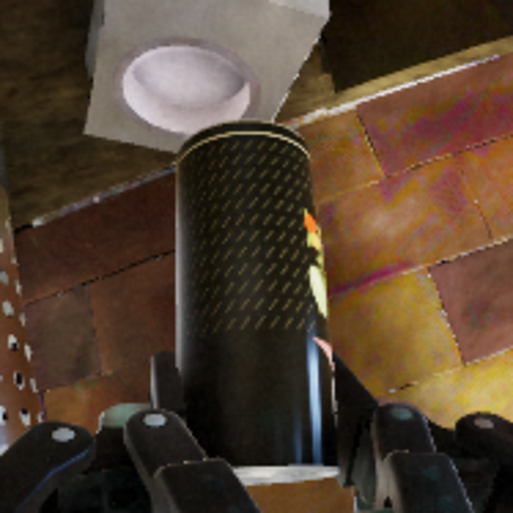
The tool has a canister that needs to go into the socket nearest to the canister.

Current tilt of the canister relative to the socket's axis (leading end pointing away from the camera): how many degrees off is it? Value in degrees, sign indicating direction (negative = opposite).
-4
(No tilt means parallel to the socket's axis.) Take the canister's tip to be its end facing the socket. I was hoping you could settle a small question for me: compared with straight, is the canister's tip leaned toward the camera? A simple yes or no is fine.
Yes
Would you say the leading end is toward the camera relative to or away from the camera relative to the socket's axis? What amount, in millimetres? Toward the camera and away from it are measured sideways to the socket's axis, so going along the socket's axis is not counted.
Away, 1.2 mm
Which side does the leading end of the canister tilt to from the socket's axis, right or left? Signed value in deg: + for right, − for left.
-7
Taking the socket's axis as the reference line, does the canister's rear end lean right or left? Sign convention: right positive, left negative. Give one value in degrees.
7
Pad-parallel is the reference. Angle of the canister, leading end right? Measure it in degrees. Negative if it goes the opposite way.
0
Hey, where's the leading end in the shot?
(243, 158)
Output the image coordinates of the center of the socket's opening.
(185, 92)
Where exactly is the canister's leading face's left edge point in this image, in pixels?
(175, 158)
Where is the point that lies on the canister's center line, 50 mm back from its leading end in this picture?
(254, 318)
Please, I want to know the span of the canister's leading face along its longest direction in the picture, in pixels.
133 px
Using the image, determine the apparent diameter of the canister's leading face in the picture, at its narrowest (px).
74 px
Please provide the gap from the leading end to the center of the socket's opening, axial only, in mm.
23.4 mm
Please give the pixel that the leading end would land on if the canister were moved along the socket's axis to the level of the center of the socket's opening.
(245, 101)
